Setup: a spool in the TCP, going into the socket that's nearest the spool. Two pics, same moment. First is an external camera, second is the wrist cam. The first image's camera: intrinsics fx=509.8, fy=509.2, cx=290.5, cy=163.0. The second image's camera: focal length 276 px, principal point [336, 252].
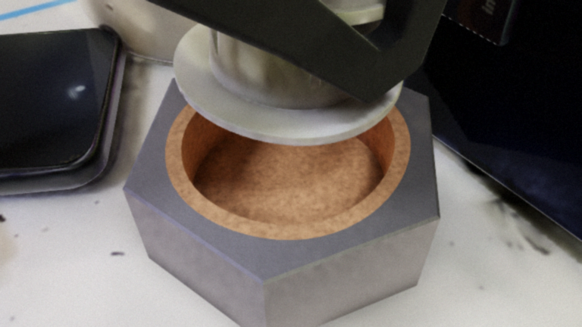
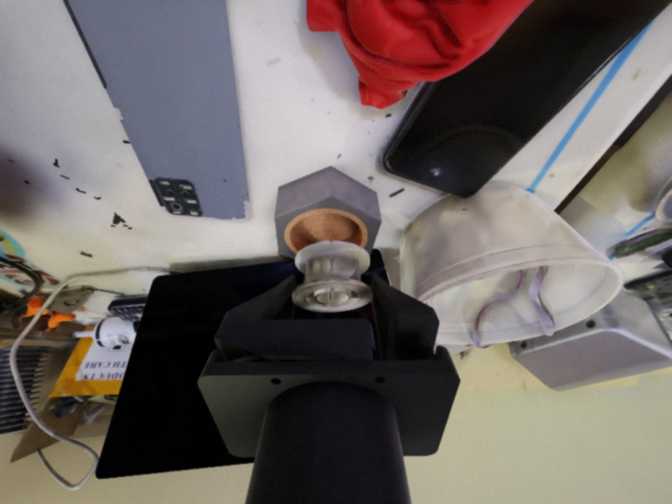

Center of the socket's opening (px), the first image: [288, 137]
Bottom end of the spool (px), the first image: [290, 67]
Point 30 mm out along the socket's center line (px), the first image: [287, 45]
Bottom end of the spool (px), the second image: [333, 261]
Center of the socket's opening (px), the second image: [326, 239]
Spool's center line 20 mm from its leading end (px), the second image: [333, 285]
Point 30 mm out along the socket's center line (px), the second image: [327, 270]
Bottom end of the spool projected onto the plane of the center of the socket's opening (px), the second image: [332, 241]
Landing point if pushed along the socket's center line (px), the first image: [290, 124]
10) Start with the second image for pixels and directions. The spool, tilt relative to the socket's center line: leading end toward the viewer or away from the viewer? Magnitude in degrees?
5 degrees toward
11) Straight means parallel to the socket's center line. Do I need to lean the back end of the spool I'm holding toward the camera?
Yes.
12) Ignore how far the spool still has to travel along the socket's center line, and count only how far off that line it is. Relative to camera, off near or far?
Far
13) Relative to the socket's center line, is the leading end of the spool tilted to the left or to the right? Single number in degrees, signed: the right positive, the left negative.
1
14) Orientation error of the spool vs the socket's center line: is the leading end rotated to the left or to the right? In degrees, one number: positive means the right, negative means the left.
1
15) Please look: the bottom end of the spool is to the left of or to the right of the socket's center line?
Right
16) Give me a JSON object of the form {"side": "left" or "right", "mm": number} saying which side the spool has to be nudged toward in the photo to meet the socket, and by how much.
{"side": "left", "mm": 4}
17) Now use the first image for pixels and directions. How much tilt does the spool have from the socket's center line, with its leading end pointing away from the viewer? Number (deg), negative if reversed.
-1
